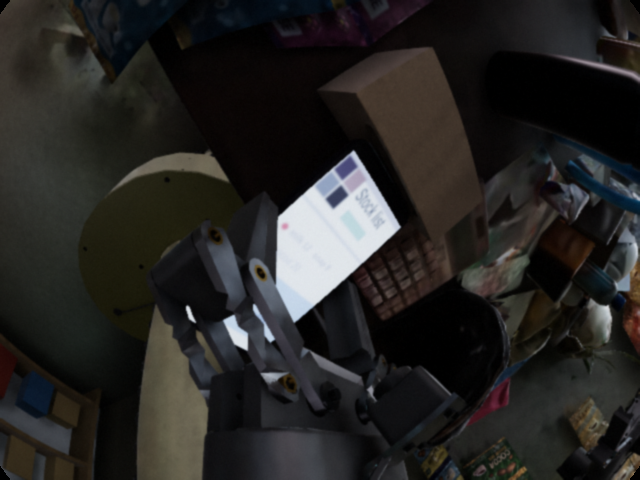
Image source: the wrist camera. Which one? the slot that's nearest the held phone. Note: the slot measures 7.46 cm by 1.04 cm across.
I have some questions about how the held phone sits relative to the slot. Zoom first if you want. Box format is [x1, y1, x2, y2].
[110, 80, 450, 420]
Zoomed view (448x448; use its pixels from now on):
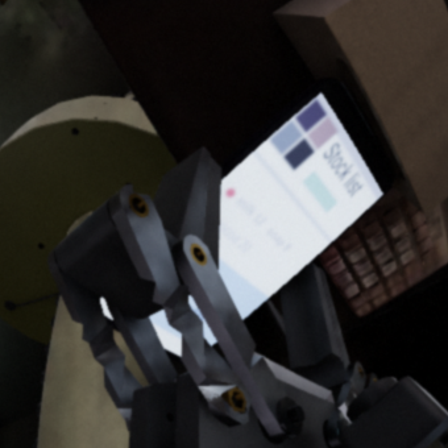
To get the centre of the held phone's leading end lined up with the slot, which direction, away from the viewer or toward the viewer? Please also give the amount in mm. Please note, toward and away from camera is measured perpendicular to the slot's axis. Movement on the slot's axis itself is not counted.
Unclear from this view: somewhere between 16.0 mm toward and 6.0 mm toward. I'd look again from closer, or from another side.
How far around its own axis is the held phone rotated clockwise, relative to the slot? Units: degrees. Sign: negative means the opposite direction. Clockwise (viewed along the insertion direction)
0
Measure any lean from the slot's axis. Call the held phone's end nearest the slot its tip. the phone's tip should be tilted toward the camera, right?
yes
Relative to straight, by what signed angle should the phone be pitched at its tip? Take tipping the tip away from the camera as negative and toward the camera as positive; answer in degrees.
+5°
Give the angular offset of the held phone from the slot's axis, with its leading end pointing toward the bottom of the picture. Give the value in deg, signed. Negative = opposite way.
-4
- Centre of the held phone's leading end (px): [368, 130]
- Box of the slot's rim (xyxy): [332, 56, 407, 183]
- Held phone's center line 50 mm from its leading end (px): [291, 200]
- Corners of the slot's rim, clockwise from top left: [332, 56], [344, 60], [407, 183], [396, 174]
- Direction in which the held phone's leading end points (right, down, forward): [0.74, -0.67, -0.01]
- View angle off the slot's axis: 75 deg
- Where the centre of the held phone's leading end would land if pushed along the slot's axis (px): [371, 127]
